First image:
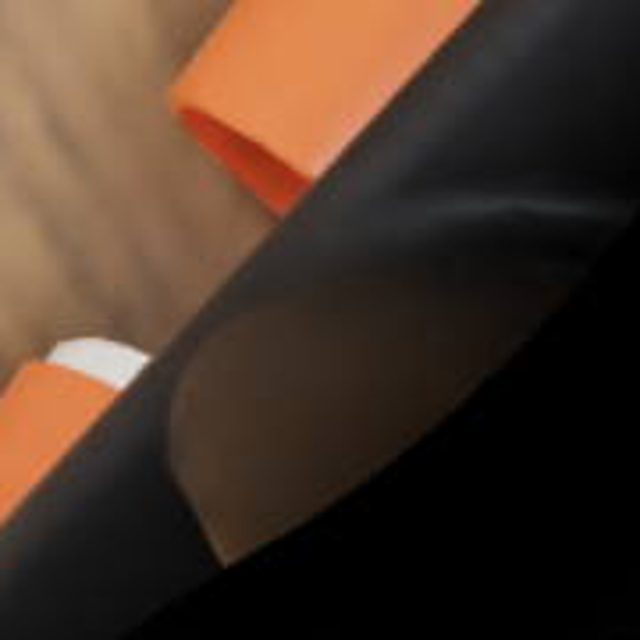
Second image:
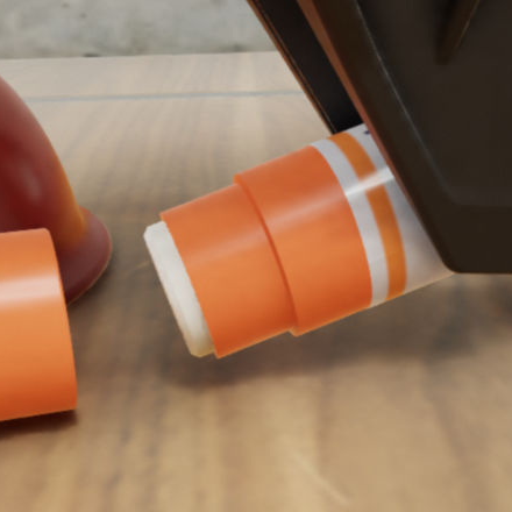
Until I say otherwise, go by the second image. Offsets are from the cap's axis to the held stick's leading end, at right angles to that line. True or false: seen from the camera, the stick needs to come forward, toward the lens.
True
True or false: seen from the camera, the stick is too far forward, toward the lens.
False
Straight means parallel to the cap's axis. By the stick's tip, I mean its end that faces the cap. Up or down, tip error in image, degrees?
Down 14°
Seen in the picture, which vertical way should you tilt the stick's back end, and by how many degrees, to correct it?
Down, 14°
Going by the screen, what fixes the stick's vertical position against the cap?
Bring it lower
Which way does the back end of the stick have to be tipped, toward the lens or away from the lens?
Away from the lens
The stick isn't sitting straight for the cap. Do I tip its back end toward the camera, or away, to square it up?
Away
